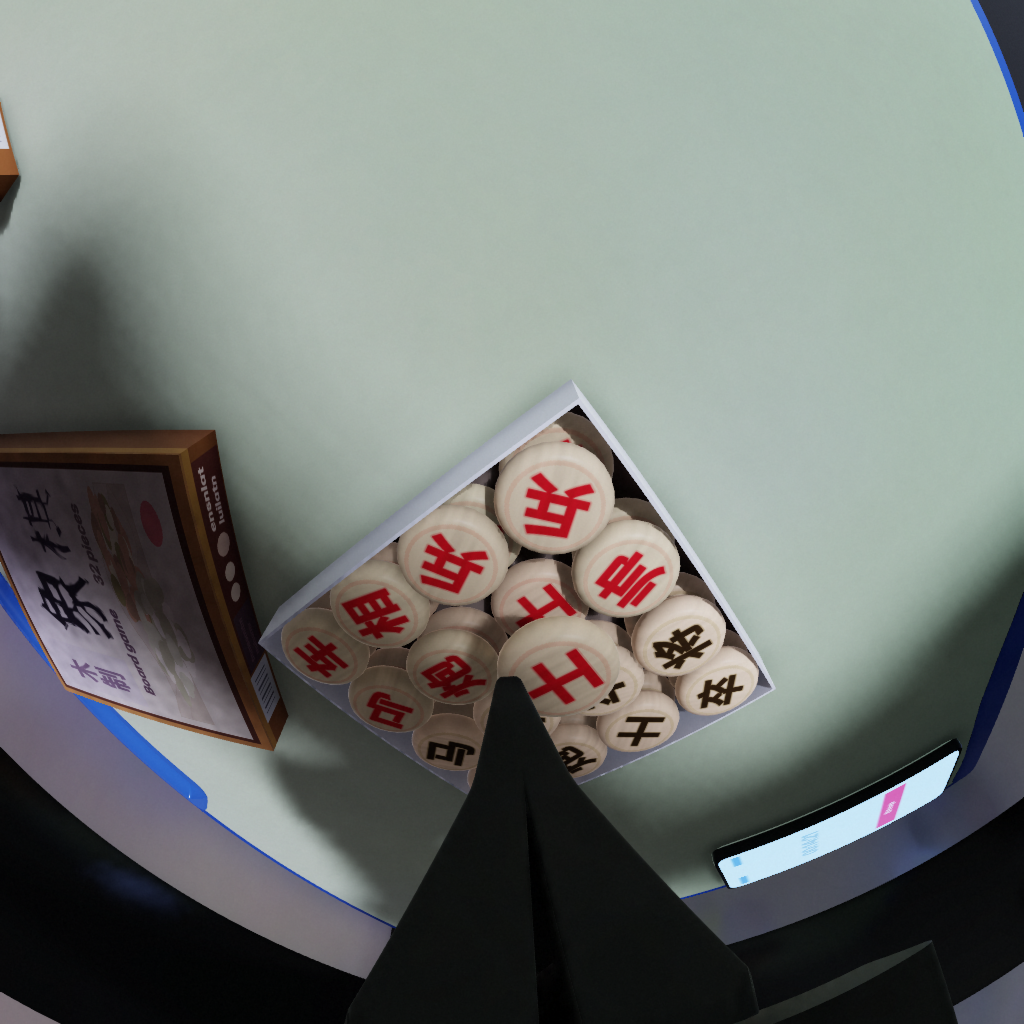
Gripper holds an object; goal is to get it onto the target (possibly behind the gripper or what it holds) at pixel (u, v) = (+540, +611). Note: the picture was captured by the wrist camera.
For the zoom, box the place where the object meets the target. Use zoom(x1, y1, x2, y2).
zoom(410, 460, 670, 720)
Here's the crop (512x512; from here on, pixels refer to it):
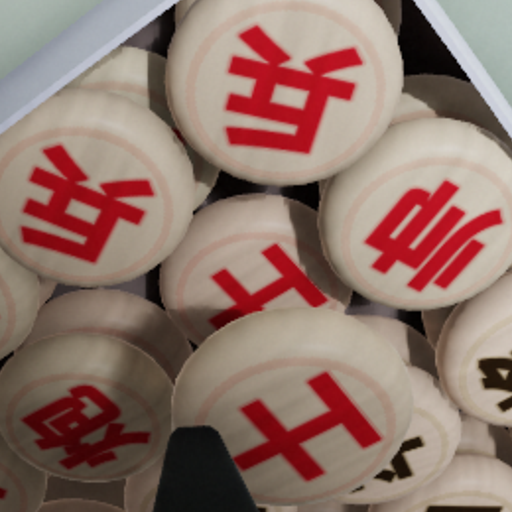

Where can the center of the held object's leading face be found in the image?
(290, 387)

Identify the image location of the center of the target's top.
(257, 298)

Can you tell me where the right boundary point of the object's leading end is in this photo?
(400, 377)

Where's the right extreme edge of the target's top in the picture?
(350, 292)

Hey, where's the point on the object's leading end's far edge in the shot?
(293, 464)

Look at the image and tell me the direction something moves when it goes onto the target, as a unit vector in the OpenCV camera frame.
[0.02, -0.47, 0.88]

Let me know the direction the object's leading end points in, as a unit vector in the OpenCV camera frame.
[0.00, -0.42, 0.91]

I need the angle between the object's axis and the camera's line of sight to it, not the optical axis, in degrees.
41°

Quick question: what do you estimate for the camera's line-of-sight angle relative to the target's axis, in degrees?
39°

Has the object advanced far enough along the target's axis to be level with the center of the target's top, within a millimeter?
no

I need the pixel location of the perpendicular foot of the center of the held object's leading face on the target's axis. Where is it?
(262, 417)

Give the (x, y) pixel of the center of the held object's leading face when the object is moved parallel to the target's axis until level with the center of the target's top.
(281, 269)

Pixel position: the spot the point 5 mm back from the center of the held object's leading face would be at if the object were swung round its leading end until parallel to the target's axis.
(292, 418)

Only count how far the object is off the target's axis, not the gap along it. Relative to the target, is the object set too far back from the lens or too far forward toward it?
Too far forward toward the lens, 4.8 mm.

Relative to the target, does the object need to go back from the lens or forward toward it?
Back from the lens, 4.8 mm.

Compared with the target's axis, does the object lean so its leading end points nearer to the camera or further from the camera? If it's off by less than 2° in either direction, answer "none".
further

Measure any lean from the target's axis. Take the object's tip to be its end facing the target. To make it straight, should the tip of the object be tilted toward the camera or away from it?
The tip should be tilted 3° toward the camera.

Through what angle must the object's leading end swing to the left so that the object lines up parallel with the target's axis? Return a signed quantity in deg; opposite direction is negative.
-1
